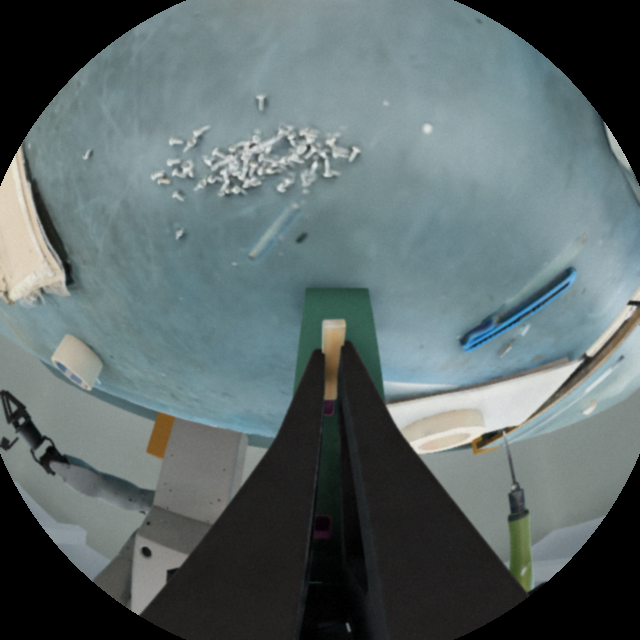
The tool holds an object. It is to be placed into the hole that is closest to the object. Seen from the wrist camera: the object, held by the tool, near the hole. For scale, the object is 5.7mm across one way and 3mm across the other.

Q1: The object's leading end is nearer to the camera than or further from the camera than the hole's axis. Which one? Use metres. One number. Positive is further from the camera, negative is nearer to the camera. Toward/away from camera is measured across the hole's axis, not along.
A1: -0.0005
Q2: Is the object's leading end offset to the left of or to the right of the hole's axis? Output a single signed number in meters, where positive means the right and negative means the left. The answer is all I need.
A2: 0.0042
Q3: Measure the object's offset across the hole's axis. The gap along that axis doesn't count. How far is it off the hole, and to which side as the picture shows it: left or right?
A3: 4.2 mm to the right
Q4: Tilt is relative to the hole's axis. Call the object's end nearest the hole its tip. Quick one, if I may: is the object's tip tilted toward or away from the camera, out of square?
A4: Away
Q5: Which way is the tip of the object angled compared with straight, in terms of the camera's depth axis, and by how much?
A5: Away from the camera, 2°
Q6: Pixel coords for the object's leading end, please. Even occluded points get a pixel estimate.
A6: [329, 397]
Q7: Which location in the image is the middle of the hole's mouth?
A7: [319, 404]
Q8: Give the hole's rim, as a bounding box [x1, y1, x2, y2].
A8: [305, 395, 332, 414]
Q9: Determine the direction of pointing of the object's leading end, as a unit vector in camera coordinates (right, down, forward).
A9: [0.00, 0.67, 0.74]
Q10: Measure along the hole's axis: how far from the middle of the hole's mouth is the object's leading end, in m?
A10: 0.0086 m
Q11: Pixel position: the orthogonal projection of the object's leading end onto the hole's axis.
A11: [318, 396]
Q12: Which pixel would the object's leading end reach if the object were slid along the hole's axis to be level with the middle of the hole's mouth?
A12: [329, 405]
